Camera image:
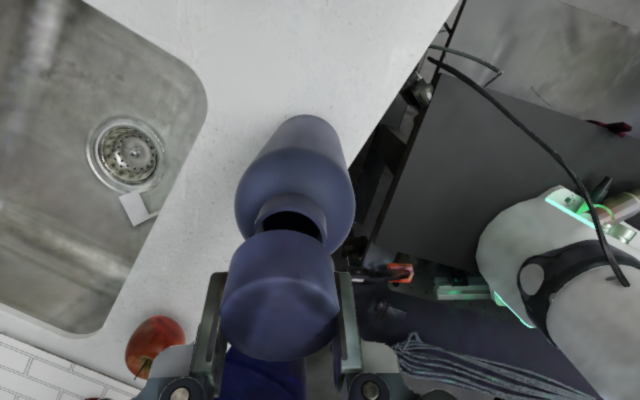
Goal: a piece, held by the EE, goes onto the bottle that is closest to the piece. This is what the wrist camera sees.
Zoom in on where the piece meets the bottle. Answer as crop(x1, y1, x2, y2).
crop(160, 150, 350, 340)
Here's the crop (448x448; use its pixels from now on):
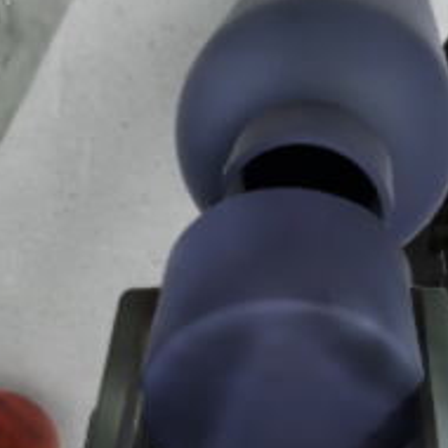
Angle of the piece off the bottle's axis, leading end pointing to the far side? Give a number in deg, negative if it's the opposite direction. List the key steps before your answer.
If it were straight, the piece would be seen about 31° from end-on
It's seen about 42° from end-on
Its tail end leans 42 - 31 = 11° to the far side, so its leading end points to the near side
Answer: -11
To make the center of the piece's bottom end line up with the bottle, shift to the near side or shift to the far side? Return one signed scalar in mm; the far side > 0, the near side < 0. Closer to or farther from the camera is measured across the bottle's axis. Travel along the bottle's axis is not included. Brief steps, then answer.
Leading end at (288, 284), bottle at (302, 218)
Gap along the axis ≈ 24.9 mm
Pushed straight on, it lands at (301, 219)
Its miss has a component of 1.0 px to the far side
Scale that way ≈ 4.46 px/mm
Offset = 1.0 / 4.46 = 0.2 mm
Answer: -0.2
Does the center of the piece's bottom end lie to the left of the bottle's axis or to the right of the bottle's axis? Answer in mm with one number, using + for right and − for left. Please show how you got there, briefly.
Leading end at (288, 284), bottle at (302, 218)
Gap along the axis ≈ 24.9 mm
Pushed straight on, it lands at (301, 219)
Its miss has a component of 1.4 px left
Scale that way ≈ 4.97 px/mm
Offset = 1.4 / 4.97 = 0.3 mm
Answer: -0.3
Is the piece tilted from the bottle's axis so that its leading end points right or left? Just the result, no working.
left
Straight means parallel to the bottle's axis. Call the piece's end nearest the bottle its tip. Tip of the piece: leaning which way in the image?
Left
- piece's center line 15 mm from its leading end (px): (285, 348)
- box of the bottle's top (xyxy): [212, 134, 392, 296]
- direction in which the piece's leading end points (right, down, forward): [-0.06, -0.52, 0.85]
